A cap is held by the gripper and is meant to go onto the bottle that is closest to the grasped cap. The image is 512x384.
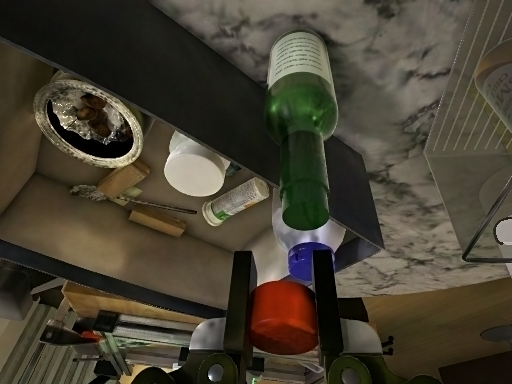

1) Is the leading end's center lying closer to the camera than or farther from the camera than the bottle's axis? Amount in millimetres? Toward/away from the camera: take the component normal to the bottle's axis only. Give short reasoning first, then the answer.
Leading end at [283, 300], bottle at [305, 217]
Gap along the axis ≈ 43.9 mm
Pushed straight on, it lands at [284, 210]
Its miss has a component of 7.1 px closer to the camera
Scale that way ≈ 1.3 px/mm
Offset = 7.1 / 1.3 = 5.5 mm
Answer: closer, 5.5 mm

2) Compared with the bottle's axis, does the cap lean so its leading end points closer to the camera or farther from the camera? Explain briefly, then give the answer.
If it were straight, the cap would be seen about 67° from end-on
It's seen about 59° from end-on
Its back end leans 67 - 59 = 8° closer to the camera, so its leading end points farther from the camera
Answer: farther

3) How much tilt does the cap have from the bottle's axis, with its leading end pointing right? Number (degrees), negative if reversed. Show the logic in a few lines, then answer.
Leading end at [283, 300]
10 mm back along its center line: [283, 325]
If it were straight, that would be at [283, 327]
The difference has a component of 0.2 px right
At about 2.81 px/mm, that's 0.2 / 2.81 = 0.1 mm
Its back end leans asin(0.1 / 10) = 1° that way, so its leading end points left
Answer: -1

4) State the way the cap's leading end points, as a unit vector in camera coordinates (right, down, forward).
[0.08, -0.64, 0.77]

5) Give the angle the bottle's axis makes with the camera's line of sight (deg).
52 degrees

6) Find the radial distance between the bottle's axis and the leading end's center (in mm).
11.4 mm
